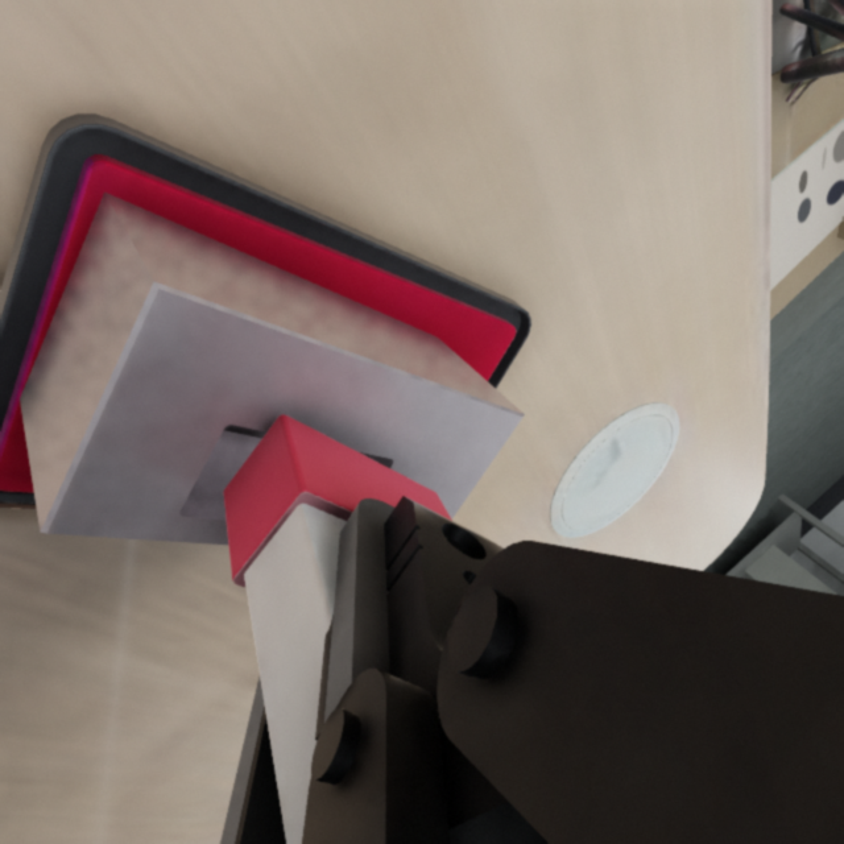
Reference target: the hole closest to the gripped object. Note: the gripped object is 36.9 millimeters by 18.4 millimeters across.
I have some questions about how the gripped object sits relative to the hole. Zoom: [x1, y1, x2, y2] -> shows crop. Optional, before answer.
[50, 240, 560, 750]
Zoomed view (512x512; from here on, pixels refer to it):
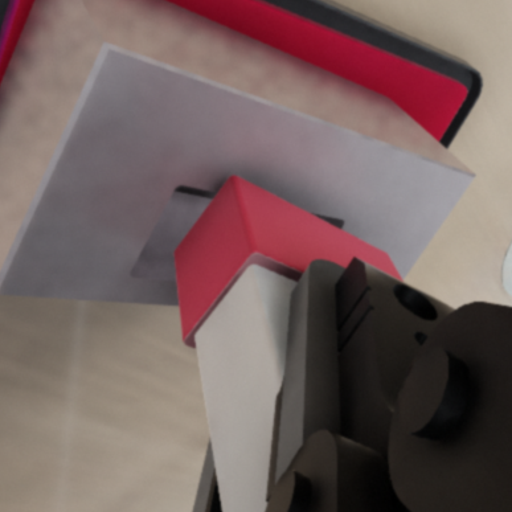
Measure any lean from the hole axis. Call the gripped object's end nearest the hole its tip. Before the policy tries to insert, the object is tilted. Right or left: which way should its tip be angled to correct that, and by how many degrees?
Left, 9.0 degrees
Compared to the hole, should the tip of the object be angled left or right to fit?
Left.
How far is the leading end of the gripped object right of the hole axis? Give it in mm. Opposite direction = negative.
5.6
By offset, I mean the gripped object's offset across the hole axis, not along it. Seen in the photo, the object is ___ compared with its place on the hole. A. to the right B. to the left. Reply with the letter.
A
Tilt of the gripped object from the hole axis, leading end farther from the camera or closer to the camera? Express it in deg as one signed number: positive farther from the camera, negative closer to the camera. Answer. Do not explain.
11.2
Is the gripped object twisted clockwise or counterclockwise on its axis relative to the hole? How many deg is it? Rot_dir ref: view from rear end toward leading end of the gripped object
Clockwise, 7.2°
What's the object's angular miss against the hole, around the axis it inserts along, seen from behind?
7.2 degrees clockwise
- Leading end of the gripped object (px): [288, 253]
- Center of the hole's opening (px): [247, 246]
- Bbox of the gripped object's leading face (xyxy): [171, 172, 389, 319]
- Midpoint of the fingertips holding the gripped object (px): [327, 385]
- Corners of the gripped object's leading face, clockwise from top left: [232, 172], [389, 253], [333, 319], [171, 253]
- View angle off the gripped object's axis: 38.6°
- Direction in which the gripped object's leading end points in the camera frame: [-0.32, -0.50, 0.81]
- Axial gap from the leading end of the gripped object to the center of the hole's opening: 5.9 mm
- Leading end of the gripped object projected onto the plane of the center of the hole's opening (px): [275, 234]
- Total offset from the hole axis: 5.8 mm
